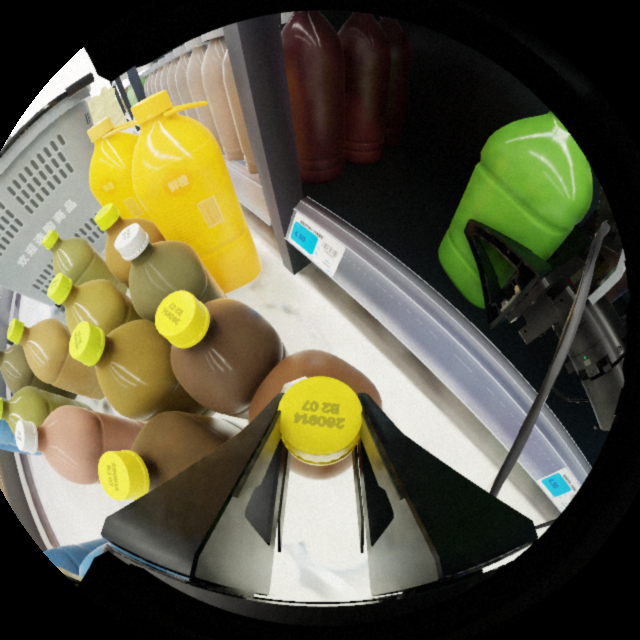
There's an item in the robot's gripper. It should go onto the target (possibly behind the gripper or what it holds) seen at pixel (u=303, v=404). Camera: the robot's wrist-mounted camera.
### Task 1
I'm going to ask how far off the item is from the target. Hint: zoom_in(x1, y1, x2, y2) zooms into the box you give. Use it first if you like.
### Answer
zoom_in(250, 320, 450, 520)
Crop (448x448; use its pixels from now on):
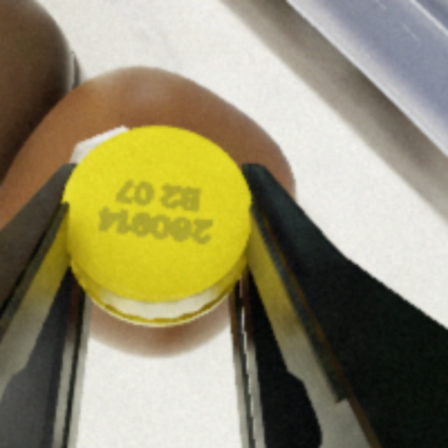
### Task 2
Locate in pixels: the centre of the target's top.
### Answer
(120, 189)
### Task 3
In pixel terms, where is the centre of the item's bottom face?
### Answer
(157, 239)
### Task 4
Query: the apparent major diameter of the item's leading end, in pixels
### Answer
178 px
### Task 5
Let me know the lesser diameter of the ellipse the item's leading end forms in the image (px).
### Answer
165 px
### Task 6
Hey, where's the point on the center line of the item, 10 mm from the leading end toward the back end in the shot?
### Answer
(157, 222)
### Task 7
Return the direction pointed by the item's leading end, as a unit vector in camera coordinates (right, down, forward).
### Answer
[0.01, 0.66, 0.75]
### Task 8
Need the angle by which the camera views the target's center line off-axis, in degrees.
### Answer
9°
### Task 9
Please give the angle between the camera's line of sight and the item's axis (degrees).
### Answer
17°
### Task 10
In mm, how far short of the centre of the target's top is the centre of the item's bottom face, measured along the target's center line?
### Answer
Hard to tell when looking along the axis: roughly 5 to 17 mm. A side view would settle it.
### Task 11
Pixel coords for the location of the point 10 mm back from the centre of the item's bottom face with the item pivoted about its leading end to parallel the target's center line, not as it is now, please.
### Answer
(154, 239)
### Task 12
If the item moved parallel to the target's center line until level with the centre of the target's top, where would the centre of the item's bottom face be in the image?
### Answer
(160, 240)
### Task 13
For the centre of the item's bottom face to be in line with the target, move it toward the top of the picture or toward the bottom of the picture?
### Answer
Up
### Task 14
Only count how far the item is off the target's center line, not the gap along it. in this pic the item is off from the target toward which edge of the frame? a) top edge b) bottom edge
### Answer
b
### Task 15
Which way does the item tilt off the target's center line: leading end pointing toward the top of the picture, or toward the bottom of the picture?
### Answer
Down
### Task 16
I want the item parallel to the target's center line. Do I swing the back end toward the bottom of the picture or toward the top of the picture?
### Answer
Down
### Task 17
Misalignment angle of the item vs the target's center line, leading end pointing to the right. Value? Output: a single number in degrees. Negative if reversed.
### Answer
-2
